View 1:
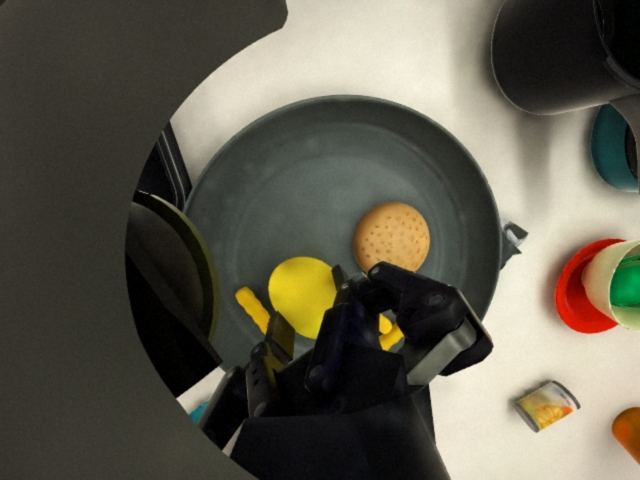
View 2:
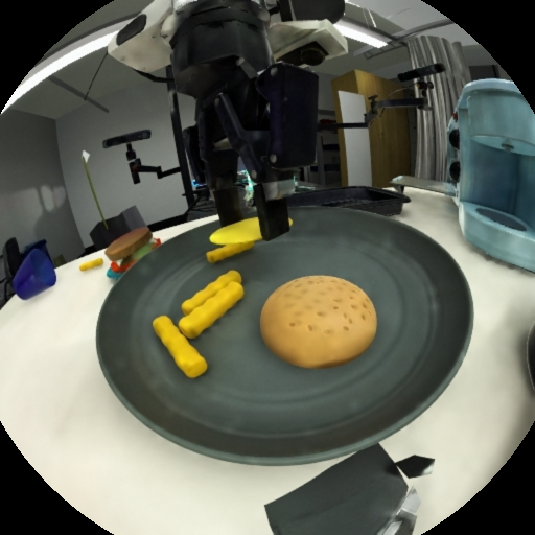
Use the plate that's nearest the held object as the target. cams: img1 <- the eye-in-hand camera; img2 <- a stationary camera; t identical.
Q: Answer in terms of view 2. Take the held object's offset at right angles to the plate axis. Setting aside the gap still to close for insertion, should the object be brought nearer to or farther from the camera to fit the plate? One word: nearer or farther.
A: nearer

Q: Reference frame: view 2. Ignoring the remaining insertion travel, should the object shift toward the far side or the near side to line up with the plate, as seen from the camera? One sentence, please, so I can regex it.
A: It should shift toward the near side.

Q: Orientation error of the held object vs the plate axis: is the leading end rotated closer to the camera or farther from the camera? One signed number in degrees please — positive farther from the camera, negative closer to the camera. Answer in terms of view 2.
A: -1
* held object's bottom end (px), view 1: (311, 298)
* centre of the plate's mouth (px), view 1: (346, 275)
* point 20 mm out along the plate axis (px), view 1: (351, 285)
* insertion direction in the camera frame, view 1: [-0.09, -0.22, 0.97]
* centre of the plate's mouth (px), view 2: (275, 249)
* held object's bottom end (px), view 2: (252, 229)
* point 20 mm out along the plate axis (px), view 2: (272, 221)
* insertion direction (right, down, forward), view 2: [0.13, 0.87, 0.48]
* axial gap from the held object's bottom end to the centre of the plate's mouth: 7.9 mm
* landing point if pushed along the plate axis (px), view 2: (254, 238)
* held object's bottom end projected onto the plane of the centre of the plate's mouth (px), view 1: (311, 293)

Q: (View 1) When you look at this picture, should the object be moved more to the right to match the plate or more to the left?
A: right
